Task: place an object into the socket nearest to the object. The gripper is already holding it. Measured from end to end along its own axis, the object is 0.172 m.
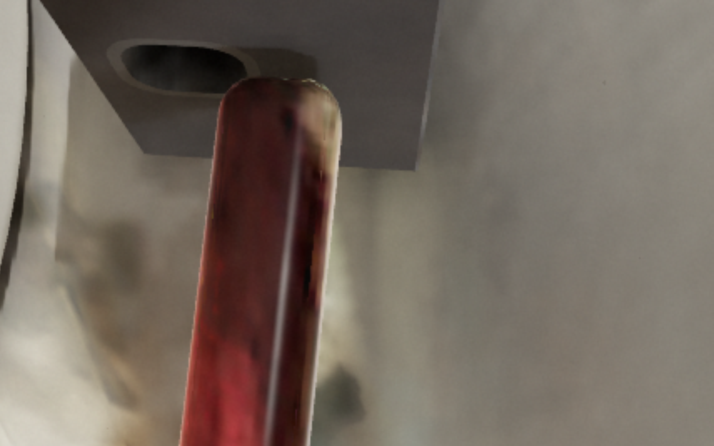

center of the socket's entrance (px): (185, 70)
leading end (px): (284, 85)
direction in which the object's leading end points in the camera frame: [0.10, -0.99, 0.09]
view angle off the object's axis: 68.7°
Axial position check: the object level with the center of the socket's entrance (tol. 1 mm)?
no
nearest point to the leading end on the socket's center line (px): (183, 90)
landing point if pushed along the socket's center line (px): (286, 63)
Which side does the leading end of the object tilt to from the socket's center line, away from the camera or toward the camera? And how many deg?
toward, 1.1°
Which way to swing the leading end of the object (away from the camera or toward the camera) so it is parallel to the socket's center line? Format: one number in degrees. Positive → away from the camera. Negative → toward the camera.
+1.1
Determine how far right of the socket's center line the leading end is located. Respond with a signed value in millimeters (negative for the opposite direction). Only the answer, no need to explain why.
+12.8
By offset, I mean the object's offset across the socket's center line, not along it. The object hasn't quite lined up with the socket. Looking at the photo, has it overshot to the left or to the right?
It has overshot to the right.
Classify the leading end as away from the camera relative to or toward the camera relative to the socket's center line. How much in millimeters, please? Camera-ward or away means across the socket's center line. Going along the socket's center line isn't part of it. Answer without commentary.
toward, 6.0 mm
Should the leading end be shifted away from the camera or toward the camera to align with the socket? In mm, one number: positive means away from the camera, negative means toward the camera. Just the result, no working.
+6.0
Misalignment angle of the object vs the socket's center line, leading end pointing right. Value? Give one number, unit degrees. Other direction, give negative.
-0.4
